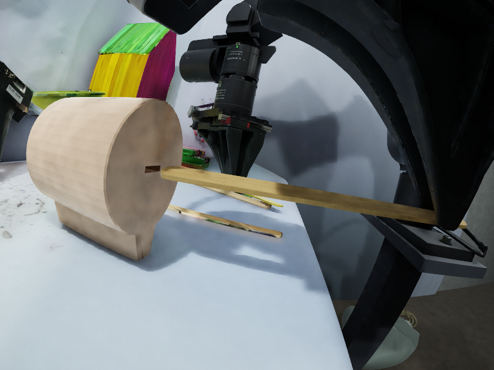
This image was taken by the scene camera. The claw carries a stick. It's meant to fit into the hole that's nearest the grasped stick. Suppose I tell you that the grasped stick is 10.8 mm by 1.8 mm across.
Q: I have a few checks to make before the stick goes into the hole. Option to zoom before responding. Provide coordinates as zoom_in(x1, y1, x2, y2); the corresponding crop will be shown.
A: zoom_in(120, 100, 250, 230)
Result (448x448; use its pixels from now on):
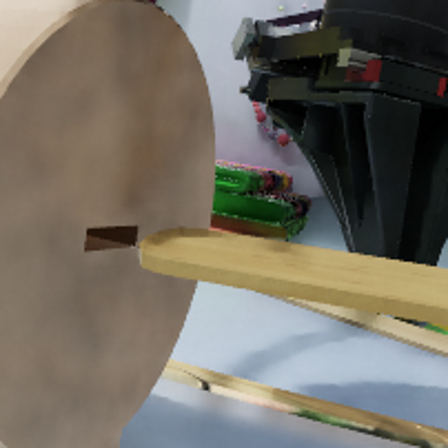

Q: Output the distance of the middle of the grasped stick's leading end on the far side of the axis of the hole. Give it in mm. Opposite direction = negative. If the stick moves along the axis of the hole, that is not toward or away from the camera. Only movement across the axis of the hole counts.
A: -0.5
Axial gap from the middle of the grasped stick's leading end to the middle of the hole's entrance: 5.1 mm
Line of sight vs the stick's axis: 60.9 deg
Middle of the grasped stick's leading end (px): (146, 243)

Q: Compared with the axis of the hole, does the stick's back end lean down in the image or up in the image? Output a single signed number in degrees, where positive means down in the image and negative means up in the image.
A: -2.6
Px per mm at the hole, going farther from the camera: 4.3
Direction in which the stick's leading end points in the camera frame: [-0.98, -0.17, 0.12]
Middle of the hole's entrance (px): (112, 237)

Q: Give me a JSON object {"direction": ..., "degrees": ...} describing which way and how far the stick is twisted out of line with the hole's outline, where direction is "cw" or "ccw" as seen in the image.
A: {"direction": "ccw", "degrees": 15.3}

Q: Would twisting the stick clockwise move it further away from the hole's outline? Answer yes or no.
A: No
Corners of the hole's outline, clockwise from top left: (87, 228), (138, 225), (135, 246), (83, 252)
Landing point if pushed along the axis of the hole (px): (111, 235)
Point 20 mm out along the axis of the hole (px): (264, 272)
